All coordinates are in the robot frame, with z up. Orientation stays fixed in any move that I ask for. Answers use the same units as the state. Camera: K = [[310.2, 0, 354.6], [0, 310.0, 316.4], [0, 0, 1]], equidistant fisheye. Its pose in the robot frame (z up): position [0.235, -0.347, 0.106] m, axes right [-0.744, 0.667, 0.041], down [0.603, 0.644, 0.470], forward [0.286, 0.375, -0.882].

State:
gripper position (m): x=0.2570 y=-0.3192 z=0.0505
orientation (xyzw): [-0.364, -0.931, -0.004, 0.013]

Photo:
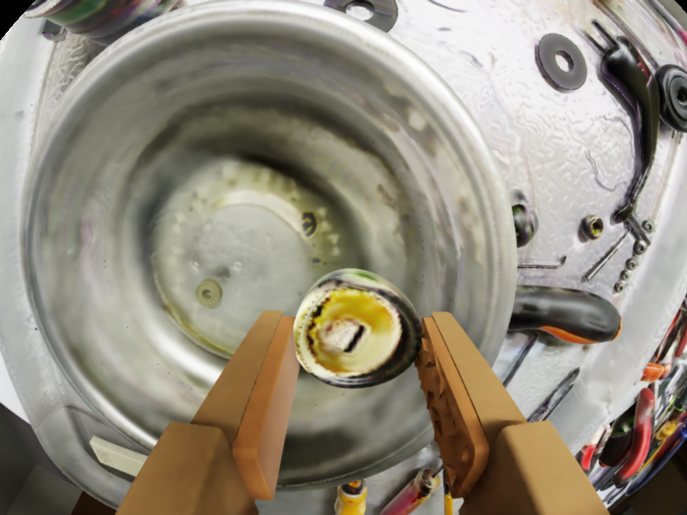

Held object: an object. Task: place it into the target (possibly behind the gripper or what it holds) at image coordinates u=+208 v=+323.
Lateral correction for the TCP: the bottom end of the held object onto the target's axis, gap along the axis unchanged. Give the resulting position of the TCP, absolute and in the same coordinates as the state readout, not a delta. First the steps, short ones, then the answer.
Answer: Now at x=0.2570 y=-0.3192 z=0.0505
Move by x=0.0248 y=-0.0219 z=0.0000
x: 0.2570 + 0.0248 = 0.2818
y: -0.3192 - 0.0219 = -0.3411
z: 0.0505 + 0.0000 = 0.0505
Answer: x=0.2818 y=-0.3411 z=0.0505
